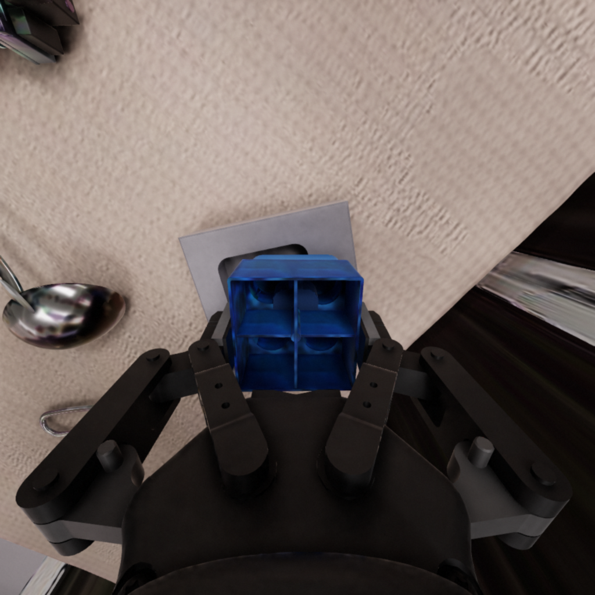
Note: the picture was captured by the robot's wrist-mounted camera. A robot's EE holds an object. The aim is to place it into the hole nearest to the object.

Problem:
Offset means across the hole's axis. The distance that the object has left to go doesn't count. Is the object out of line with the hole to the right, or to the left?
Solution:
right
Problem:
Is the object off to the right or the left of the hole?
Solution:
It's off to the right.
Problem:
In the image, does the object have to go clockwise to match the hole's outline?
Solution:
No.
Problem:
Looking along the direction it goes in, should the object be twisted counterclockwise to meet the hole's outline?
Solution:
Yes.
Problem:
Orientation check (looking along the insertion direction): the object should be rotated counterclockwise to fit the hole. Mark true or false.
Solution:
True
